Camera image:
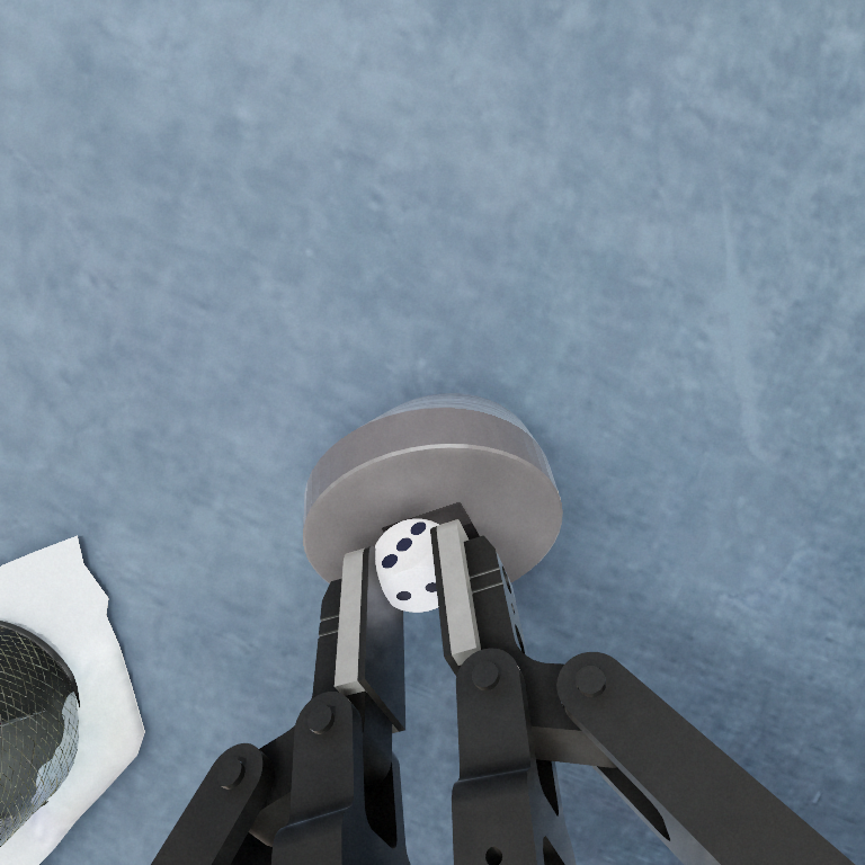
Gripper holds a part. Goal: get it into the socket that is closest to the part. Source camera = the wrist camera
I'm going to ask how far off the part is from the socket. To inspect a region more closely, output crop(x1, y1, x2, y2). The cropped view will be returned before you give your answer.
crop(220, 390, 530, 700)
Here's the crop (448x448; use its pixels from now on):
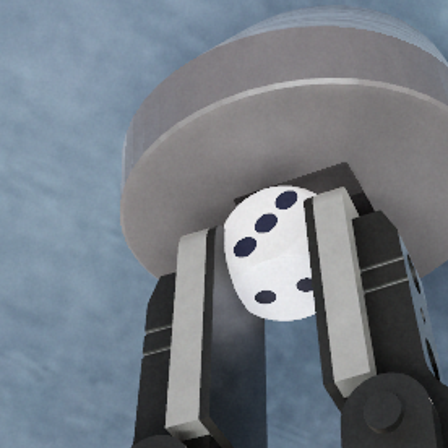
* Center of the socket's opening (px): (310, 213)
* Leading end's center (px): (283, 217)
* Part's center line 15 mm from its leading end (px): (285, 284)
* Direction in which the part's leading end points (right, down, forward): [-0.05, -0.61, 0.79]
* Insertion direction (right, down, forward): [-0.11, -0.69, 0.72]
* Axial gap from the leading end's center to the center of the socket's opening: 5 mm
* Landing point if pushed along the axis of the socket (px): (280, 195)
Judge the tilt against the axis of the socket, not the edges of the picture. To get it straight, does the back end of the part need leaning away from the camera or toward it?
Away from the camera
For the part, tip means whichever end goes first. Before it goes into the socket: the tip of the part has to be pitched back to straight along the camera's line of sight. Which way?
Toward the lens
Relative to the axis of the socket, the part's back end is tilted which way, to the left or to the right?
Left
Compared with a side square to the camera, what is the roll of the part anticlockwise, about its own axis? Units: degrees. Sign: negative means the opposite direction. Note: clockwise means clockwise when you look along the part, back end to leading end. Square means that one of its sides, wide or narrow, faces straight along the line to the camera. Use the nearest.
+21
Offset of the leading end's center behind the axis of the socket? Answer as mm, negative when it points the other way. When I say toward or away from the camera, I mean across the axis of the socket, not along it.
-7
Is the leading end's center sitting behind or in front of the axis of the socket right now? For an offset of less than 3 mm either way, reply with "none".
In front
